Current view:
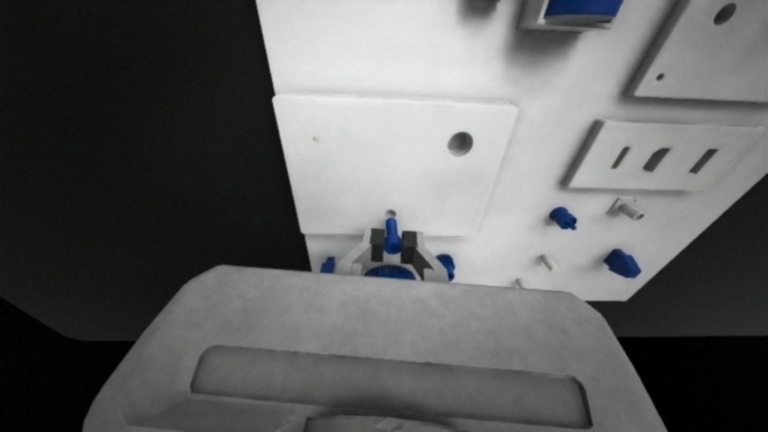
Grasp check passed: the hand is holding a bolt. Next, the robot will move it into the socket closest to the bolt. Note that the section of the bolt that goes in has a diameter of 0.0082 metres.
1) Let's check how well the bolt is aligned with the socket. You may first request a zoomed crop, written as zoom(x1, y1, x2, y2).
zoom(350, 170, 450, 270)
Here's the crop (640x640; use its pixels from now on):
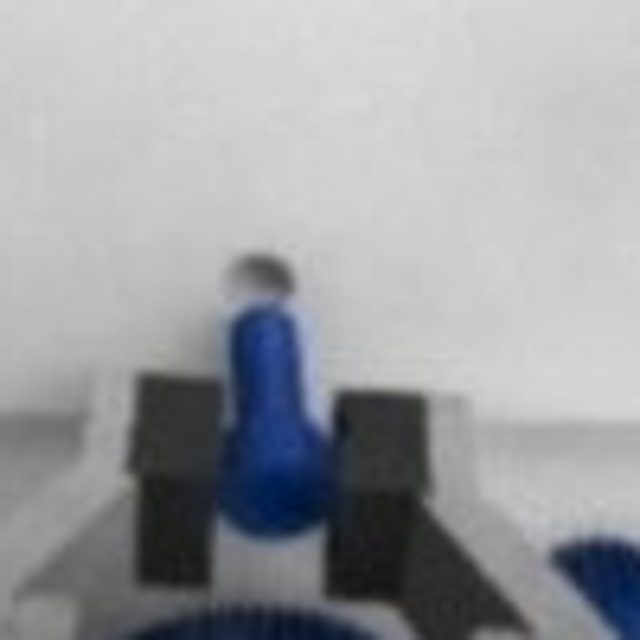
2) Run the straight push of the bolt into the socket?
No. Swing the bolt's tail end 4° toward the camera, pivoting on its leading end. Then slide it straight in.
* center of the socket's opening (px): [257, 285]
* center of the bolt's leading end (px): [263, 331]
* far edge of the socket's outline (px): [259, 314]
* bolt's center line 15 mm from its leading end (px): [270, 418]
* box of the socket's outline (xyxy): [221, 256, 293, 314]
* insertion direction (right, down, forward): [-0.02, -0.58, 0.81]
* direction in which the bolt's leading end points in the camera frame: [-0.02, -0.64, 0.77]
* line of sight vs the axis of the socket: 35°
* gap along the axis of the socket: 9.3 mm
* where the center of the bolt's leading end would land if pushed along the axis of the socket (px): [260, 286]
